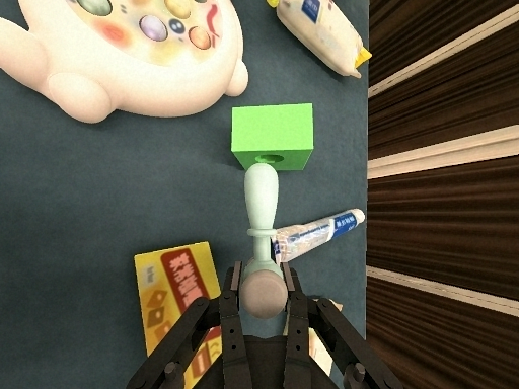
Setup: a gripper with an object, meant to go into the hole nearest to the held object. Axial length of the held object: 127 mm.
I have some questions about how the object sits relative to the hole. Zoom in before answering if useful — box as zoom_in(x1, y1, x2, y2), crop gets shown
zoom_in(190, 70, 430, 310)
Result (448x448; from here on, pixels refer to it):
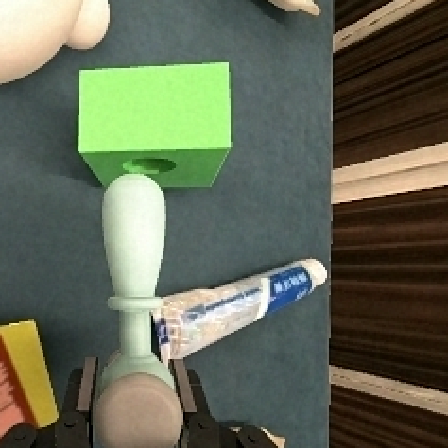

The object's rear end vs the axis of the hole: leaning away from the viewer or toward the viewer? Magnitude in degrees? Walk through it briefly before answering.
If it were straight, the object would be seen about 74° from end-on
It's seen about 73° from end-on
Its rear end leans 74 - 73 = 1° toward the viewer, so its leading end points away from the viewer
So: Toward, 1°

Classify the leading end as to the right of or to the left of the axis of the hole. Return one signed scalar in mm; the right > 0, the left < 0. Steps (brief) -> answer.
Leading end at [133, 174], hole at [149, 166]
Gap along the axis ≈ 13.9 mm
Pushed straight in, it lands at [133, 148]
Its miss has a component of 15.8 px to the left
Scale that way ≈ 1.76 px/mm
Offset = 15.8 / 1.76 = 9.0 mm
So: -9.0

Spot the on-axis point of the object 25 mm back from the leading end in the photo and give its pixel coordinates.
[133, 221]

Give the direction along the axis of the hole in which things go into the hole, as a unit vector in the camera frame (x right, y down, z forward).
[0.01, -0.99, 0.12]

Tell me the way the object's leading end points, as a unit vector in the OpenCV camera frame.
[-0.01, -0.99, 0.14]
